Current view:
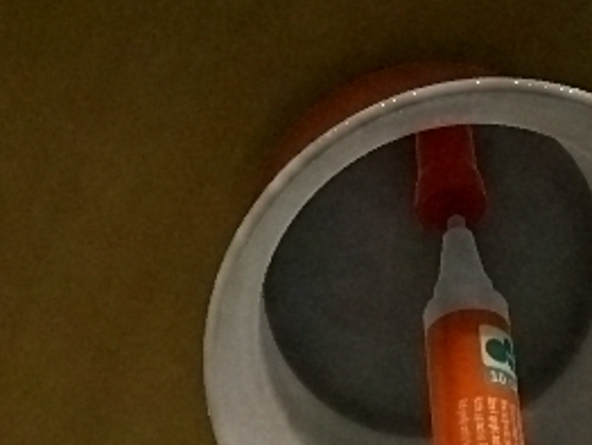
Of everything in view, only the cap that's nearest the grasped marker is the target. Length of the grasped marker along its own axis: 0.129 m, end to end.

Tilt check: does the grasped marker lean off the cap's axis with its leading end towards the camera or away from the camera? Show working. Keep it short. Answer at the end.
Leading end at (455, 218)
50 mm back along its center line: (476, 419)
If it were straight, that would be at (478, 427)
The difference has a component of 8.1 px towards the camera
At about 2.57 px/mm, that's 8.1 / 2.57 = 3.2 mm
Its rear end leans asin(3.2 / 50) = 4° that way, so its leading end points away from the camera
So: Away
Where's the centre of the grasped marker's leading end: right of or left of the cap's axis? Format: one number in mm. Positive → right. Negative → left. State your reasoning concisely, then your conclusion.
Leading end at (455, 218), cap at (451, 208)
Gap along the axis ≈ 4.4 mm
Pushed straight in, it lands at (454, 202)
Its miss has a component of 3.4 px right
Scale that way ≈ 4.78 px/mm
Offset = 3.4 / 4.78 = 0.7 mm
So: 0.7
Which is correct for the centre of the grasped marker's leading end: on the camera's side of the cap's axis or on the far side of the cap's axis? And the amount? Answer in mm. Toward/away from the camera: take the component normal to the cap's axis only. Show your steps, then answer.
Leading end at (455, 218), cap at (451, 208)
Gap along the axis ≈ 4.4 mm
Pushed straight in, it lands at (454, 202)
Its miss has a component of 6.0 px towards the camera
Scale that way ≈ 3.19 px/mm
Offset = 6.0 / 3.19 = 1.9 mm
So: Camera's side, 1.9 mm
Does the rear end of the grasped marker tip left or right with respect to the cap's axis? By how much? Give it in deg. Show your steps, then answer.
Leading end at (455, 218)
50 mm back along its center line: (476, 419)
If it were straight, that would be at (478, 427)
The difference has a component of 1.5 px left
At about 5.37 px/mm, that's 1.5 / 5.37 = 0.3 mm
Its rear end leans asin(0.3 / 50) = 0° that way
So: 0°
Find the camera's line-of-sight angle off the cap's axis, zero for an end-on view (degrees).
50°
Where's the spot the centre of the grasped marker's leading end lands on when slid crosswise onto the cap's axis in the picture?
(453, 225)
